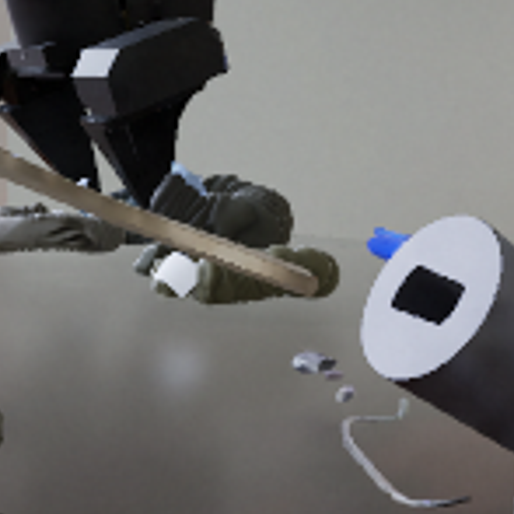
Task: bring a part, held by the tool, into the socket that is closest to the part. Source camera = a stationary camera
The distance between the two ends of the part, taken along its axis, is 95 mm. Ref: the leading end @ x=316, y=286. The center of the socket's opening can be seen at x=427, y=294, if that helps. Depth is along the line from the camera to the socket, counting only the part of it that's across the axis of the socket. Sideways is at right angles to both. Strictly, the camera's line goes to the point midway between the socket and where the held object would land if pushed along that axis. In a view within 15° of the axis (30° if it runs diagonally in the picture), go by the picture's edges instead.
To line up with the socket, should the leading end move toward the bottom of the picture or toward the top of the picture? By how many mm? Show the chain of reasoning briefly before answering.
Leading end at x=316, y=286, socket at x=427, y=294
Gap along the axis ≈ 12.5 mm
Pushed straight in, it lands at x=419, y=351
Its miss has a component of 51.7 px toward the bottom of the picture
Scale that way ≈ 11.19 px/mm
Offset = 51.7 / 11.19 = 4.6 mm
Final answer: 4.6 mm up
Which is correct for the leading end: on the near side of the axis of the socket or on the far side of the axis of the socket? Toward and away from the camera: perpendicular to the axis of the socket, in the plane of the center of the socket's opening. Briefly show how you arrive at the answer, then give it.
Leading end at x=316, y=286, socket at x=427, y=294
Gap along the axis ≈ 12.5 mm
Pushed straight in, it lands at x=419, y=351
Its miss has a component of 25.0 px to the near side
Scale that way ≈ 6.91 px/mm
Offset = 25.0 / 6.91 = 3.6 mm
Final answer: near side
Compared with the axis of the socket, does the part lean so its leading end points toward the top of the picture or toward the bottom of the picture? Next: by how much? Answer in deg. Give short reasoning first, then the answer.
Leading end at x=316, y=286
20 mm back along its center line: x=91, y=193
If it were straight, that would be at x=111, y=155
The difference has a component of 42.0 px toward the bottom of the picture
At about 14.44 px/mm, that's 42.0 / 14.44 = 2.9 mm
Its back end leans asin(2.9 / 20) = 8° that way, so its leading end points toward the top of the picture
Final answer: 8° up
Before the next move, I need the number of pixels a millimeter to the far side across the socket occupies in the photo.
6.7
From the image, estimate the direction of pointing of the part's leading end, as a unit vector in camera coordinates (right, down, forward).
[0.72, 0.28, 0.64]
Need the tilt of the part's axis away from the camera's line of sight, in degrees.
59
